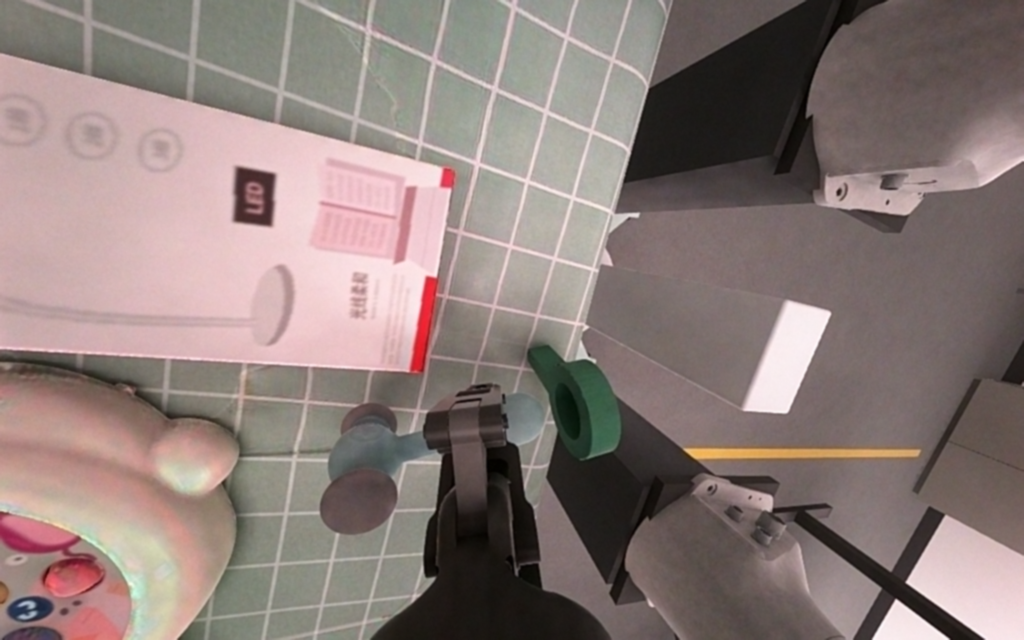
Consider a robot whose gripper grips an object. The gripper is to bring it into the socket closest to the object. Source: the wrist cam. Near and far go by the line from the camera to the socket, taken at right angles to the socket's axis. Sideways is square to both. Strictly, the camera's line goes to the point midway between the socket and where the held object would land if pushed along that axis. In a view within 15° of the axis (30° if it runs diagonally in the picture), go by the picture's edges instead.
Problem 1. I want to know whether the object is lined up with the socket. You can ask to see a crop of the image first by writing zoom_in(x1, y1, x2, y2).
zoom_in(340, 300, 620, 580)
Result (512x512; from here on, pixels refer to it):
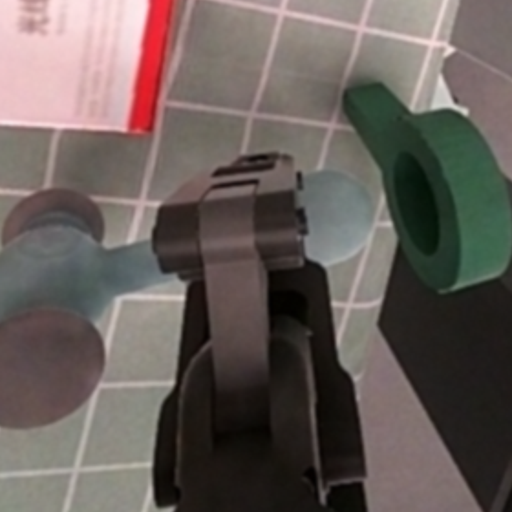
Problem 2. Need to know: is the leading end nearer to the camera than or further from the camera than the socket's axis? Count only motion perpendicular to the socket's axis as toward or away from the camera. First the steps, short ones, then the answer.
Leading end at (372, 203), socket at (414, 202)
Gap along the axis ≈ 14.1 mm
Pushed straight in, it lands at (407, 194)
Its miss has a component of 4.6 px further from the camera
Scale that way ≈ 1.02 px/mm
Offset = 4.6 / 1.02 = 4.5 mm
Answer: Further
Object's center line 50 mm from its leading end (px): (234, 238)
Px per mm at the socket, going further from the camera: 1.0
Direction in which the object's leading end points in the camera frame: [0.95, -0.16, 0.28]
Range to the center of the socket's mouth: 22.3 cm
